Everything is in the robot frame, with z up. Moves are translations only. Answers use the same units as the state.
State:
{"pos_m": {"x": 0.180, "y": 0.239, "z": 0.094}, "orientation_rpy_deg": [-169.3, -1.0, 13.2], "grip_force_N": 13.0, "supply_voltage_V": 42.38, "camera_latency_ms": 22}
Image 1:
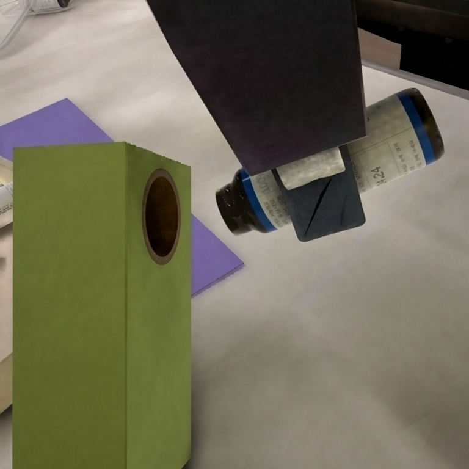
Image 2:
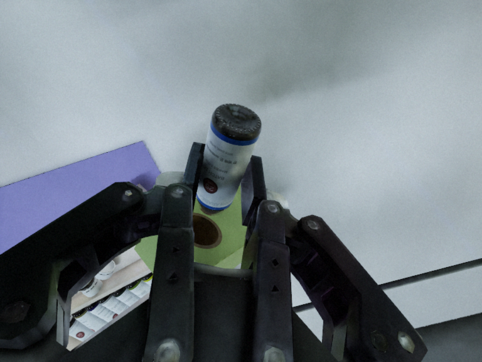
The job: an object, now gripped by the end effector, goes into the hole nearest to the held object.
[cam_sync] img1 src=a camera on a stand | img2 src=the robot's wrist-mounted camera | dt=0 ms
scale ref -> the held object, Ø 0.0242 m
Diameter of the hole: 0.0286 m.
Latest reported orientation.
[-169.3, -1.0, 13.2]
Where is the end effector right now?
{"x": 0.180, "y": 0.239, "z": 0.094}
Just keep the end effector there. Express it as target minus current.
{"x": 0.000, "y": 0.000, "z": 0.000}
